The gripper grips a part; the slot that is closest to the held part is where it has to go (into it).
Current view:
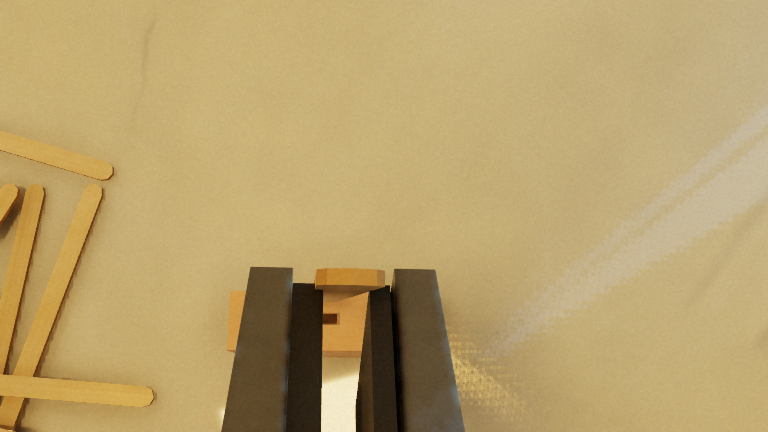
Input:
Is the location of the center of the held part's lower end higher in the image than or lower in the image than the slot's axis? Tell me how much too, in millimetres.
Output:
higher, 4.5 mm

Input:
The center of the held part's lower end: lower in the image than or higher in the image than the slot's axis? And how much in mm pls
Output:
higher, 4.5 mm

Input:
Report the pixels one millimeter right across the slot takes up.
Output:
4.0

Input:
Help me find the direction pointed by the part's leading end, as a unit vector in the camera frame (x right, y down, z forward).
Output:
[-0.09, 0.11, 0.99]

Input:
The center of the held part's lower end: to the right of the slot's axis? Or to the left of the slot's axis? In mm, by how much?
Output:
right, 0.1 mm

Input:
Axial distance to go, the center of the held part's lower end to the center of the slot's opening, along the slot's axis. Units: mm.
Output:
Can't tell exactly from nearly end-on: probably 0 to 20 mm. A side view would help.

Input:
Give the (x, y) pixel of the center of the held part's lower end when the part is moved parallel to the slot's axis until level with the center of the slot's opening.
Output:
[323, 300]

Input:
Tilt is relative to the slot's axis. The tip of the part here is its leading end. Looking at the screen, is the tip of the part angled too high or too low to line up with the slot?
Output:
Too high

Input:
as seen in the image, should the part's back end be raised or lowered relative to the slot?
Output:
it should be raised.

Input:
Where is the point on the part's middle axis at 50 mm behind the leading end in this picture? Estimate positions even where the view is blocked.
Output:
[327, 296]

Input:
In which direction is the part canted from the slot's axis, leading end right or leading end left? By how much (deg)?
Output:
left, 8°

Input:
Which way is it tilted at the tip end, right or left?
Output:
left

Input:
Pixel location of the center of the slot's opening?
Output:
[323, 318]

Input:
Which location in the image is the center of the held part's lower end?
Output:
[322, 299]
